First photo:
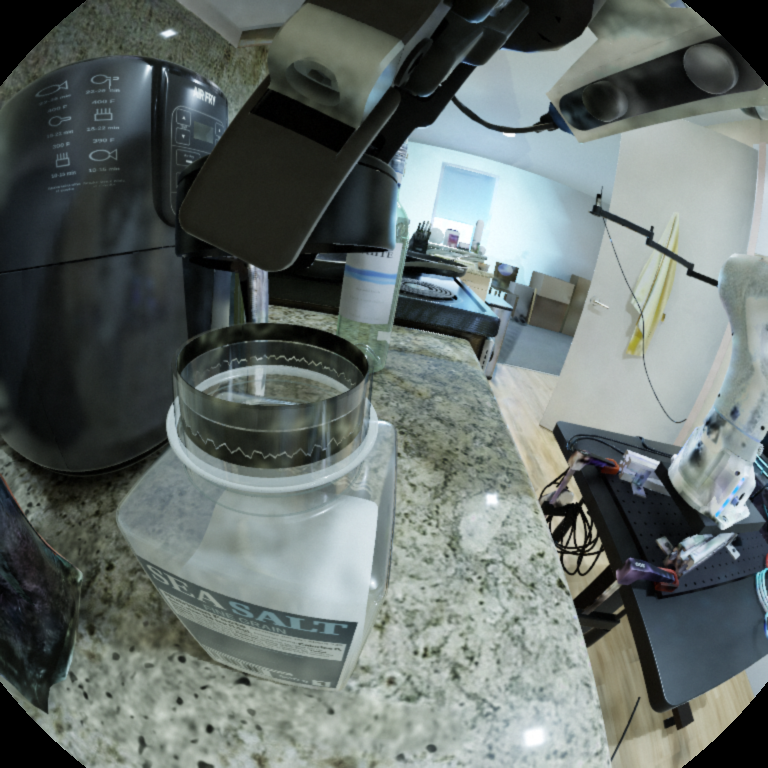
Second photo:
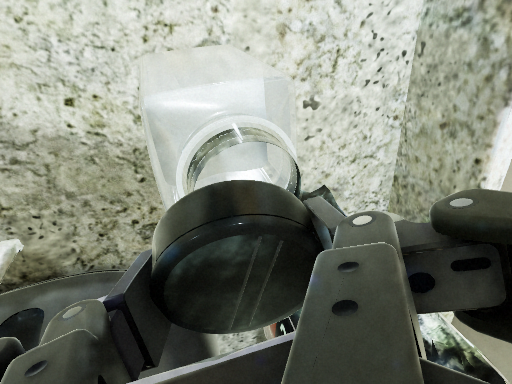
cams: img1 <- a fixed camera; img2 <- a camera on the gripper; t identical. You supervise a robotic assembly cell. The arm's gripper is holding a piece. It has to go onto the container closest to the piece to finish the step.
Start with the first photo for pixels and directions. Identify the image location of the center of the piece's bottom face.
[285, 250]

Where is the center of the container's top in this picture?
[272, 353]

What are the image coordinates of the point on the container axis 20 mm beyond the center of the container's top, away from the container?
[277, 269]

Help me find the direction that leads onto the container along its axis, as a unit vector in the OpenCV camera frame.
[-0.17, 0.88, 0.45]

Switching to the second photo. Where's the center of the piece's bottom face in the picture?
[234, 241]

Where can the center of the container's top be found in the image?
[249, 194]

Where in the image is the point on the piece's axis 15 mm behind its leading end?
[240, 276]

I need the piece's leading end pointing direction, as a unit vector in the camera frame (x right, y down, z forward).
[-0.18, -0.62, 0.76]

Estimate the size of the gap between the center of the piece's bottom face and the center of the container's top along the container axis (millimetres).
23.0 mm

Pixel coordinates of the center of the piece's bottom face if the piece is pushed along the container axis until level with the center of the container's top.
[221, 207]

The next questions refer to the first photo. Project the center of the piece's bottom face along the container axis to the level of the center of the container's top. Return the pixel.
[278, 335]

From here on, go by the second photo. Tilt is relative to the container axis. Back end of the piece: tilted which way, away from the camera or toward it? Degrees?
Away from the camera, 6°

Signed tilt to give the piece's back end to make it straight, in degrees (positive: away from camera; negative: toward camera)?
-6°

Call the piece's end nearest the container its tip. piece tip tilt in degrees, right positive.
8

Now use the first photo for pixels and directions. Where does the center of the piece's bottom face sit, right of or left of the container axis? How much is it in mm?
right, 1.3 mm
